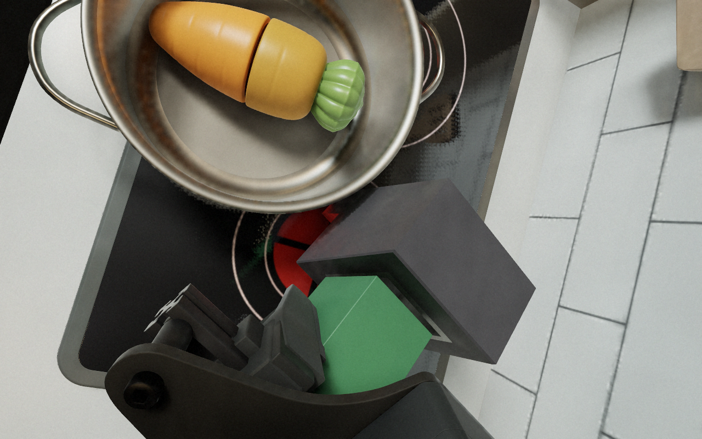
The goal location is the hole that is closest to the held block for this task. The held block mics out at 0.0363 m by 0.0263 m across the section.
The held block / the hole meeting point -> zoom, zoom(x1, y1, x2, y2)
zoom(270, 199, 510, 439)
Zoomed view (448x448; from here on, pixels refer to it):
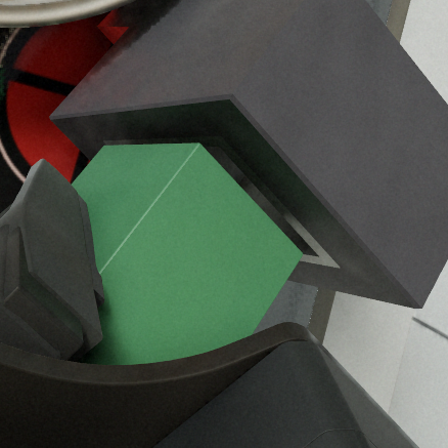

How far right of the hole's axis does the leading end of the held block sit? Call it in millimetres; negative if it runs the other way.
-2.5

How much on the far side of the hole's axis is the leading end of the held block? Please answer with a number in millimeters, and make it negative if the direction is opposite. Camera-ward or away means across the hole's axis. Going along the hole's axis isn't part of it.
-6.3

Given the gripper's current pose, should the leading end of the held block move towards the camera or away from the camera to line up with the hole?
away

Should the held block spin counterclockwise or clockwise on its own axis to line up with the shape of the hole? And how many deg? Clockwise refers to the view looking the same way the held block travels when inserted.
1° clockwise

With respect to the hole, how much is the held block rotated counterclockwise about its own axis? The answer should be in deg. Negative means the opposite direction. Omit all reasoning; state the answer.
1

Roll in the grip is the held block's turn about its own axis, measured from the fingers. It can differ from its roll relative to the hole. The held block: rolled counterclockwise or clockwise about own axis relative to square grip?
counterclockwise

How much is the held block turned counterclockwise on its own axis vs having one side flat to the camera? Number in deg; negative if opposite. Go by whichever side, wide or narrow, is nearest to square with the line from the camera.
-25

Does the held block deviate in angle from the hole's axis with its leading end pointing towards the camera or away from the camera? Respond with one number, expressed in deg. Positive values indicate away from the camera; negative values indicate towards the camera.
-1
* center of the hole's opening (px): [209, 197]
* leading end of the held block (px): [194, 194]
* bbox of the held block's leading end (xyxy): [104, 141, 304, 254]
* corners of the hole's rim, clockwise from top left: [116, 148], [218, 146], [319, 257], [201, 236]
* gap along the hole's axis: 3.2 mm
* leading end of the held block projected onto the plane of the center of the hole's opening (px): [204, 180]
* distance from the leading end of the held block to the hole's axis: 6.7 mm
